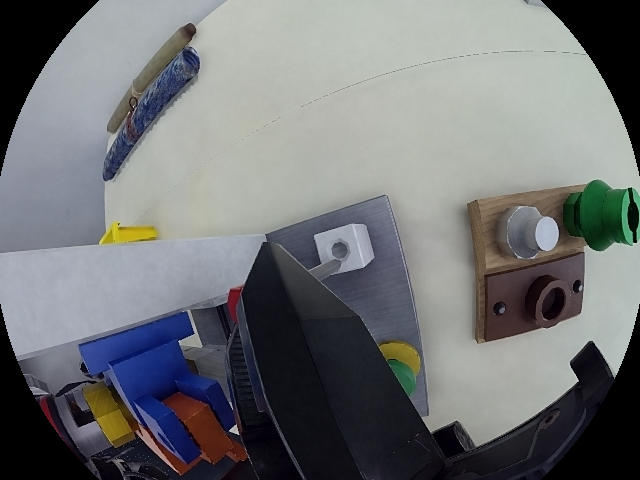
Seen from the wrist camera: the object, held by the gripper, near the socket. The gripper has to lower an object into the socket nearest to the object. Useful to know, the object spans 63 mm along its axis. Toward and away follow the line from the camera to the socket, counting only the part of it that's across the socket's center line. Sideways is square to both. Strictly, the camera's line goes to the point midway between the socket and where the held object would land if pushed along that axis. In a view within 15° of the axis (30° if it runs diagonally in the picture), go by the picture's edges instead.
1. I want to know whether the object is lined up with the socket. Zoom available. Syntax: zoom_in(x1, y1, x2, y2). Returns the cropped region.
zoom_in(300, 210, 400, 310)
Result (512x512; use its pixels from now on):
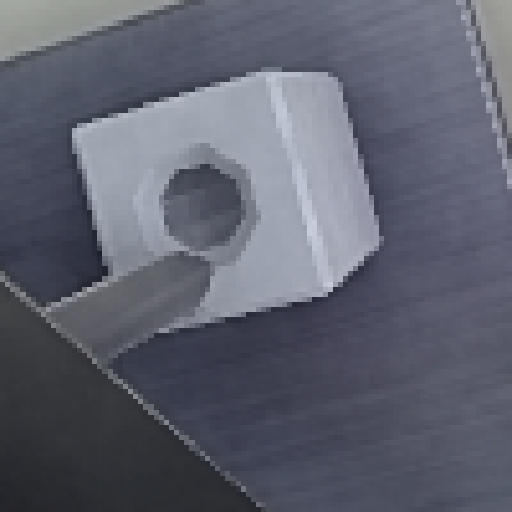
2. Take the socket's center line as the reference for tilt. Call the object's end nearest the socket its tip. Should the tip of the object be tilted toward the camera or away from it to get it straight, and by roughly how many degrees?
Away from the camera, 13.9°
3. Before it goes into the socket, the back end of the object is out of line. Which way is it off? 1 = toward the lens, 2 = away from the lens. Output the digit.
2
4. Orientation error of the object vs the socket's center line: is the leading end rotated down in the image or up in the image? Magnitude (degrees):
up, 1.3 deg
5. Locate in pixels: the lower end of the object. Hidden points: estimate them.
(203, 269)
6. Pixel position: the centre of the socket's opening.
(195, 209)
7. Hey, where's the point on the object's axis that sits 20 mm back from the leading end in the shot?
(91, 327)
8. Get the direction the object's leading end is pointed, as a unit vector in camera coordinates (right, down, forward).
[0.56, -0.17, 0.81]
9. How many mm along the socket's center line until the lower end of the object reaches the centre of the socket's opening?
4.6 mm
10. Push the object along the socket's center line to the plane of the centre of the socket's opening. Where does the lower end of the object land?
(216, 262)
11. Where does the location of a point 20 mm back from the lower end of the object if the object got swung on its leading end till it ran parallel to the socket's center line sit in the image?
(134, 304)
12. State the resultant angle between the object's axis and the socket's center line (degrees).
14.0 deg
